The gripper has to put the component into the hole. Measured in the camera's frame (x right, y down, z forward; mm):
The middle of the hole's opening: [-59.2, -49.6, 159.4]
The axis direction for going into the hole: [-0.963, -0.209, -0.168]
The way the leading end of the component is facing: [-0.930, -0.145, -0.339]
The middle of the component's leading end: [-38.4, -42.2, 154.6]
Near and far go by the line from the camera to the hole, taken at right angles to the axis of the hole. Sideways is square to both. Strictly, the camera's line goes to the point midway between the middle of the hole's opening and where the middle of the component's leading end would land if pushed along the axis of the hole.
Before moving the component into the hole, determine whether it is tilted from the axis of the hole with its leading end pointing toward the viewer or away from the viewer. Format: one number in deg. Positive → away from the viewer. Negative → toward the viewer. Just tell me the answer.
-11
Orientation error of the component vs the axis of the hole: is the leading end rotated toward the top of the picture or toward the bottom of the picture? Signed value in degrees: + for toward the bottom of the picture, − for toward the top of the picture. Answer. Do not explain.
1
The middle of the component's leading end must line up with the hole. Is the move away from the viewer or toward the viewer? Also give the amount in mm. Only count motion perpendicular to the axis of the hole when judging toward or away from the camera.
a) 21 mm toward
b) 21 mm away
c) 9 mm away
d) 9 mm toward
c
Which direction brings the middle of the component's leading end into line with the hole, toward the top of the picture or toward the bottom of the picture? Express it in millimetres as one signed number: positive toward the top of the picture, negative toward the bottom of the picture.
1
